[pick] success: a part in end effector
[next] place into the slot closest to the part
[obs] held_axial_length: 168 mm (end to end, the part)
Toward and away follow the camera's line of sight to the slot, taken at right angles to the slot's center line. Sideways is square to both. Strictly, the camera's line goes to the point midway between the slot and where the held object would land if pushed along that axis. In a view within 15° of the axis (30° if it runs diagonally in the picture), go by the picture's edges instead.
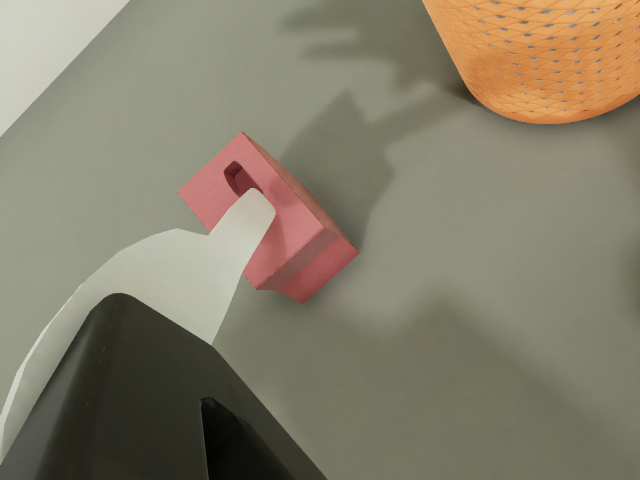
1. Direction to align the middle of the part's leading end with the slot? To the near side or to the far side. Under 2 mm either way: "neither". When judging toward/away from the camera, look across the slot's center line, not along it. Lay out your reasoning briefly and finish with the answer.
Leading end at [263, 200], slot at [241, 183]
Gap along the axis ≈ 6.2 mm
Pushed straight in, it lands at [268, 203]
Its miss has a component of 33.3 px to the near side
Scale that way ≈ 2.81 px/mm
Offset = 33.3 / 2.81 = 11.9 mm
Final answer: far side

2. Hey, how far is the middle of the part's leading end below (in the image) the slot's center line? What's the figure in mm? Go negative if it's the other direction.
1.6

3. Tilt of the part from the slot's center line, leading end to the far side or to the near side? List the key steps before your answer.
Leading end at [263, 200]
50 mm back along its center line: [245, 224]
If it were straight, that would be at [200, 168]
The difference has a component of 60.6 px to the near side
At about 3.82 px/mm, that's 60.6 / 3.82 = 15.9 mm
Its tail end leans asin(15.9 / 50) = 19° that way, so its leading end points to the far side
Final answer: far side

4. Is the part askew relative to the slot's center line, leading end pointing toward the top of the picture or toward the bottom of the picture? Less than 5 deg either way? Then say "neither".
up
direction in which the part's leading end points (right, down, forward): [-0.01, -0.18, 0.98]
